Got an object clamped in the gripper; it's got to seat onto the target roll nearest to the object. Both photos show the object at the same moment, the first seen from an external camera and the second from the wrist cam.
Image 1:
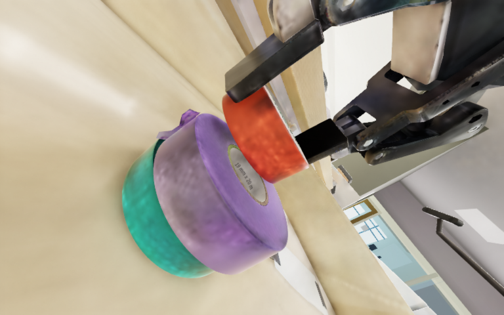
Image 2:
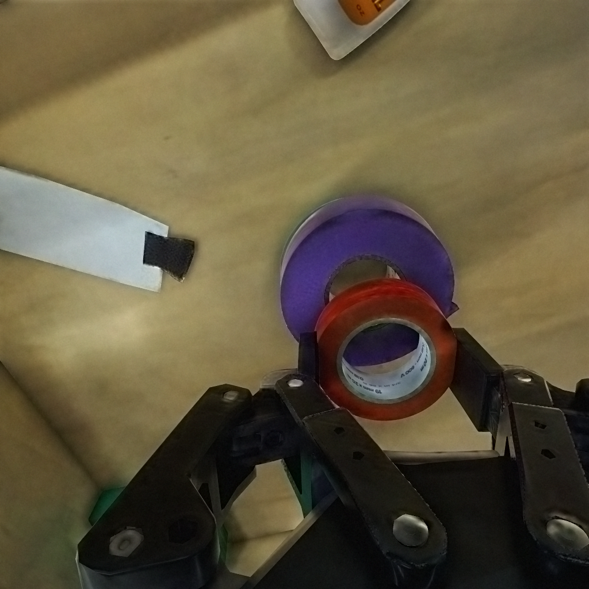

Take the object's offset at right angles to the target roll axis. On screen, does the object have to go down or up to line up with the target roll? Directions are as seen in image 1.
Down
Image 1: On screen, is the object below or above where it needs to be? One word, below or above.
above
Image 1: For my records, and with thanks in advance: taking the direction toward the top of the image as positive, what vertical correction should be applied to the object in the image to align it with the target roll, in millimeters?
-13.4 mm
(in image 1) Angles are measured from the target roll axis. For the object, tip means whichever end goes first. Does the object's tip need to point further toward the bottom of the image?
Yes
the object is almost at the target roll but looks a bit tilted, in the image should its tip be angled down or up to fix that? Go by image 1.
its tip should be angled down.
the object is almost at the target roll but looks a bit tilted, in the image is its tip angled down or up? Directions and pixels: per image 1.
its tip is angled up.
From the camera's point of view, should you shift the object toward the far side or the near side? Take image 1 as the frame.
The near side
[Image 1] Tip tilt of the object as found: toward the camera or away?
As found, the tip is tilted 5° away from the camera.
